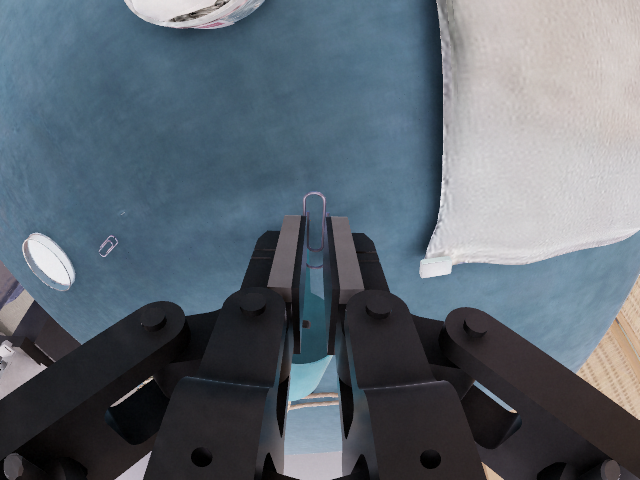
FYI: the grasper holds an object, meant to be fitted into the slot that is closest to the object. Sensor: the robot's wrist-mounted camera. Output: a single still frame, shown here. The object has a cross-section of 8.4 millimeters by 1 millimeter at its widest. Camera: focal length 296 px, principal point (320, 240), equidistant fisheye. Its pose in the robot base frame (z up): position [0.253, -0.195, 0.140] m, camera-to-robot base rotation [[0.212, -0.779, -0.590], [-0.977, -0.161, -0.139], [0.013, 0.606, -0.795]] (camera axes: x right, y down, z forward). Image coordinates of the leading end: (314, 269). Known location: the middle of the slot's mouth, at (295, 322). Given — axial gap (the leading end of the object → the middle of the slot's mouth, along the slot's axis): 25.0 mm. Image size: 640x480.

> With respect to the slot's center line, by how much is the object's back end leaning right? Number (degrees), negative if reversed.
-12
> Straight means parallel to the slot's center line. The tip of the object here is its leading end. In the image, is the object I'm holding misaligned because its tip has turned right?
Yes
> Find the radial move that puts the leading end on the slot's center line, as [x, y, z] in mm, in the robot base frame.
[0.0, 2.6, 5.4]
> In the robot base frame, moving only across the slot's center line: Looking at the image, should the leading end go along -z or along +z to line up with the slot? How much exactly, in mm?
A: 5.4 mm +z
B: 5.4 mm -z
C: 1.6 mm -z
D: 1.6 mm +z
A
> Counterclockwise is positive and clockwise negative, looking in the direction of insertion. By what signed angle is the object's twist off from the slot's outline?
-6°
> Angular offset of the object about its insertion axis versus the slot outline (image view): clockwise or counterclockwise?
clockwise
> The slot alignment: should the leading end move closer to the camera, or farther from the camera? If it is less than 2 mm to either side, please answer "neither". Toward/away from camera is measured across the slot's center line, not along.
Closer
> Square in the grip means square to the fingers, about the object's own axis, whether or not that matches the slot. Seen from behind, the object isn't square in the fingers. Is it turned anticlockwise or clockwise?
clockwise
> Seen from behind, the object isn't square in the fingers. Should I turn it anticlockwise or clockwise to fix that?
anticlockwise
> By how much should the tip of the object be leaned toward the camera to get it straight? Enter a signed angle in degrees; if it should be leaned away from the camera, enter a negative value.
-5°
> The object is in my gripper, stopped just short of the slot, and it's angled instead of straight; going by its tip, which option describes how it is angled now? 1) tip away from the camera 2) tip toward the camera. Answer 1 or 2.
2
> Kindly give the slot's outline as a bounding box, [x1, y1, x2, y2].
[280, 317, 309, 328]
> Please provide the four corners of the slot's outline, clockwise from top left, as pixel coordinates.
(281, 317), (309, 320), (309, 328), (280, 324)
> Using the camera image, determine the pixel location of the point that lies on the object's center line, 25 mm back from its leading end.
(315, 202)
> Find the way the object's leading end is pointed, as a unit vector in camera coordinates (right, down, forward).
[-0.03, 0.86, 0.50]
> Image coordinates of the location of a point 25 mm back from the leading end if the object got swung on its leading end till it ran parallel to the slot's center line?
(331, 208)
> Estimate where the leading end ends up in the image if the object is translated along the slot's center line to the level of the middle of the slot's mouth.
(302, 313)
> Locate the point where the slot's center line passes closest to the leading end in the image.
(306, 278)
